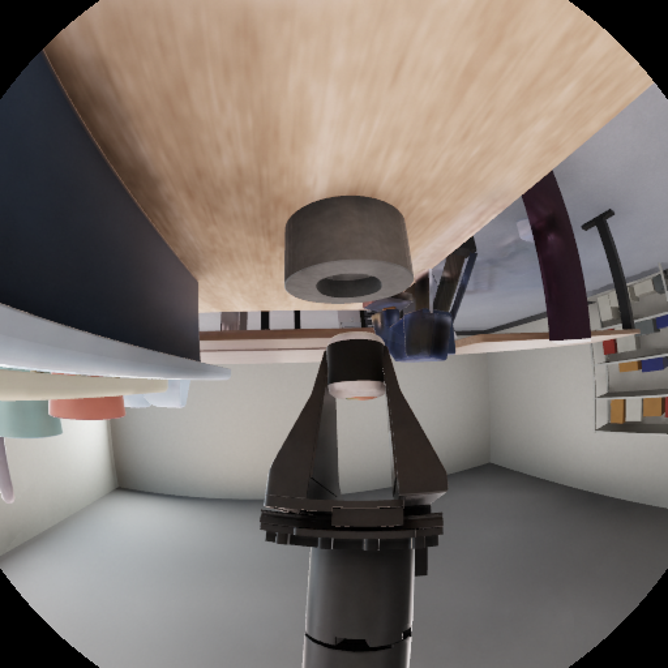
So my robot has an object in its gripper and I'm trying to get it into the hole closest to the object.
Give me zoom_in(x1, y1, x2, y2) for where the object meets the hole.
zoom_in(270, 250, 480, 460)
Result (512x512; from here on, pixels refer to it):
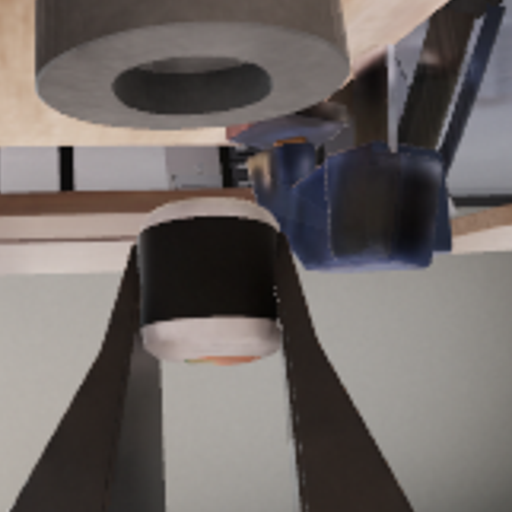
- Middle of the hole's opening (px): (193, 88)
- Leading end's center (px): (209, 213)
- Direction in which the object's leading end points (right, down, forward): [-0.02, -0.94, 0.33]
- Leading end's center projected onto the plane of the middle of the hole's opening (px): (202, 103)
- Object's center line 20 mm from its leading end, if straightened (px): (214, 298)

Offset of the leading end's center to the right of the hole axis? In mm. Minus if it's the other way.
1.9

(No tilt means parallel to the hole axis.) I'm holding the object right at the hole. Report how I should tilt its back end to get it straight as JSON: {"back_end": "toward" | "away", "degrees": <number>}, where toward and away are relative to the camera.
{"back_end": "away", "degrees": 10}

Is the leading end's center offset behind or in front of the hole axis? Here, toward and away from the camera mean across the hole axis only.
Behind

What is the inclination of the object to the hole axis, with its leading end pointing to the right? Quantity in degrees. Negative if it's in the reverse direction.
1
